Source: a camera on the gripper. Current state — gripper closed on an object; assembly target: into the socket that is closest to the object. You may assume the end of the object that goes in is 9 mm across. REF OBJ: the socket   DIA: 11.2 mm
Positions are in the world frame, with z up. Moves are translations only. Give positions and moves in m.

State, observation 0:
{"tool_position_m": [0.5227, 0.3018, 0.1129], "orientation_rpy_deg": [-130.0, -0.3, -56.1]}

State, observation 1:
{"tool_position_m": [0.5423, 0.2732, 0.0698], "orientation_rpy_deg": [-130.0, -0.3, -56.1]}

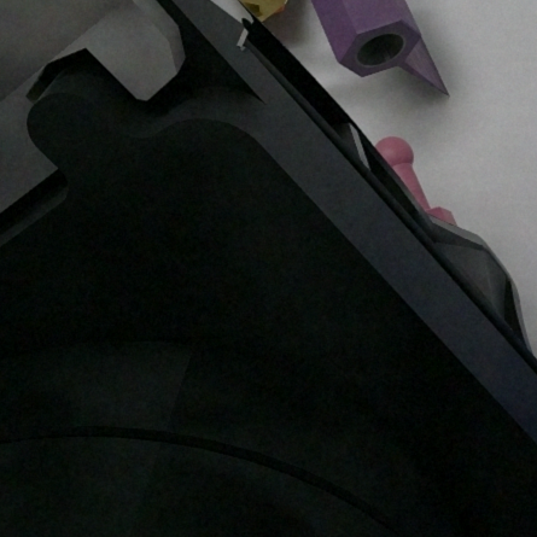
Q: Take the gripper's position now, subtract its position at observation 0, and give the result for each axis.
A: [0.0196, -0.0286, -0.0431]
